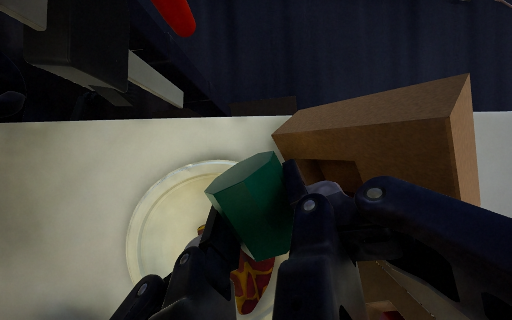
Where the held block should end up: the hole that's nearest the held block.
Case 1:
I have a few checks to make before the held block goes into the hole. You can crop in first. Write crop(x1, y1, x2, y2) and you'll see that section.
crop(190, 40, 410, 260)
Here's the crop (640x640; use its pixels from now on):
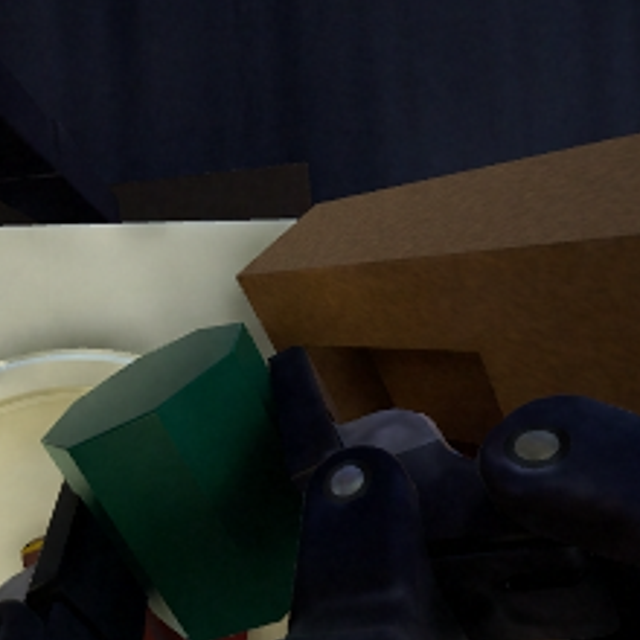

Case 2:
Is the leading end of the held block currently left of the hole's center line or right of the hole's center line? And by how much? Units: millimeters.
left, 23.8 mm

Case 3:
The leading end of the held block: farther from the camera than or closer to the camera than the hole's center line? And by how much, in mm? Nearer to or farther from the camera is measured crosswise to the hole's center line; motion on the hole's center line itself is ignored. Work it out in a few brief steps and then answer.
Leading end at [267, 412], hole at [415, 427]
Gap along the axis ≈ 20.1 mm
Pushed straight in, it lands at [325, 349]
Its miss has a component of 8.1 px closer to the camera
Scale that way ≈ 2.79 px/mm
Offset = 8.1 / 2.79 = 2.9 mm
=> closer, 2.9 mm

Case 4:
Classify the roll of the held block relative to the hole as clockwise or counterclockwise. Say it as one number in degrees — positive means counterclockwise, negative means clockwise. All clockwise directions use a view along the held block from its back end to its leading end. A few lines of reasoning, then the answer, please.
Across its leading end, its midline runs from [219, 324] to [312, 493]
Matched to the hole, that would run from [227, 324] to [303, 490]
So it's rolled about 8° counterclockwise
=> 8

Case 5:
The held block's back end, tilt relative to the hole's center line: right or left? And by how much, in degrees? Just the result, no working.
left, 6°

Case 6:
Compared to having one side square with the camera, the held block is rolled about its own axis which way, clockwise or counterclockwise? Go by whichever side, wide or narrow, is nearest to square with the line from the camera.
clockwise
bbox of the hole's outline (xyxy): [302, 344, 543, 523]
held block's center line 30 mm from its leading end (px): [150, 511]
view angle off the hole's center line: 56°
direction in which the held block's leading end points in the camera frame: [0.73, -0.53, 0.43]
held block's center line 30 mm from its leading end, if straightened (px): [163, 526]
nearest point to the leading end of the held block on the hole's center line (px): [362, 499]
